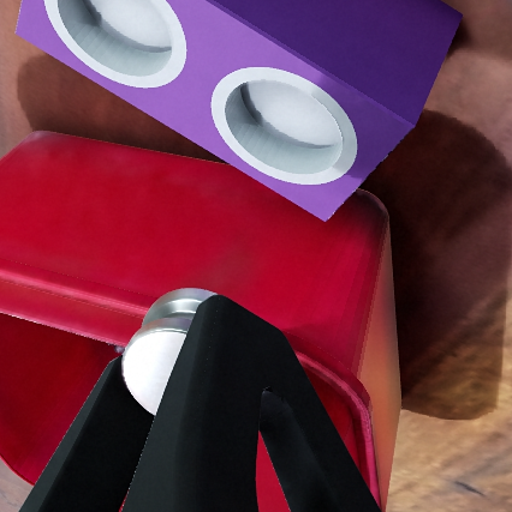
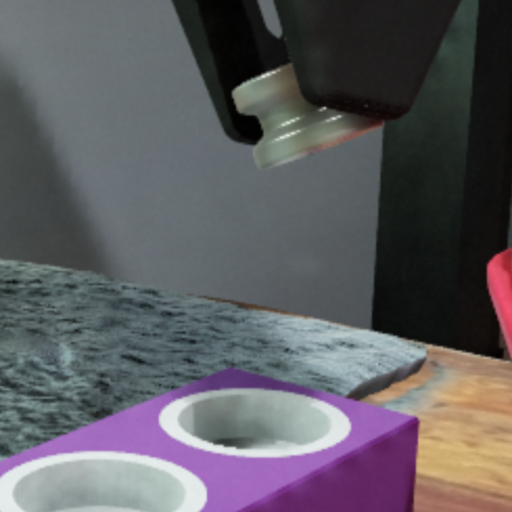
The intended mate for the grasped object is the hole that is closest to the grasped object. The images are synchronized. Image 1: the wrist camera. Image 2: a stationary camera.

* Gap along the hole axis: 37 mm
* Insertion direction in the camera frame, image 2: [-0.01, 0.95, 0.30]
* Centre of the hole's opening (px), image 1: [282, 129]
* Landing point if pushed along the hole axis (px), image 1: [292, 160]
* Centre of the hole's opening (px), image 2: [254, 420]
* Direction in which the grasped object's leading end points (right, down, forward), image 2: [0.34, 0.94, 0.04]
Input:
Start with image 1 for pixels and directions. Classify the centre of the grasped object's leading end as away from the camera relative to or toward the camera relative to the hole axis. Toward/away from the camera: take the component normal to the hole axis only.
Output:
Away
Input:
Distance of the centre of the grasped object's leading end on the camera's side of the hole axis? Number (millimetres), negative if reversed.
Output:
-6
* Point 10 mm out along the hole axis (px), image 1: [259, 171]
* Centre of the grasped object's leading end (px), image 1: [200, 335]
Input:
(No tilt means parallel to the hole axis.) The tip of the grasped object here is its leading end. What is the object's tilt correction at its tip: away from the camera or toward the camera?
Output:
The tip needs 25.5° toward the camera.
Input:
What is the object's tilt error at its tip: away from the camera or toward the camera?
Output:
The tip is off by 25.5° away from the camera.
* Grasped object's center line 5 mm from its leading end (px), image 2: [308, 111]
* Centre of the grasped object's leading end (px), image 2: [321, 148]
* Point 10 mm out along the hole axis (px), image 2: [257, 350]
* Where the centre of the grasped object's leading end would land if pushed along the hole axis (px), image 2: [307, 421]
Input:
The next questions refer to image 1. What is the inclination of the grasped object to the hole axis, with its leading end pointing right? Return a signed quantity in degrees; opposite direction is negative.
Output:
-0.5
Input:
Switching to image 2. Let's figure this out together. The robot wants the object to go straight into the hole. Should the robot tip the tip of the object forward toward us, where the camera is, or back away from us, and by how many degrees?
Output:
Back away from us, 13.3 degrees.
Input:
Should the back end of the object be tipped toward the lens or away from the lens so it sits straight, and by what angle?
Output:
Toward the lens, 13.3°
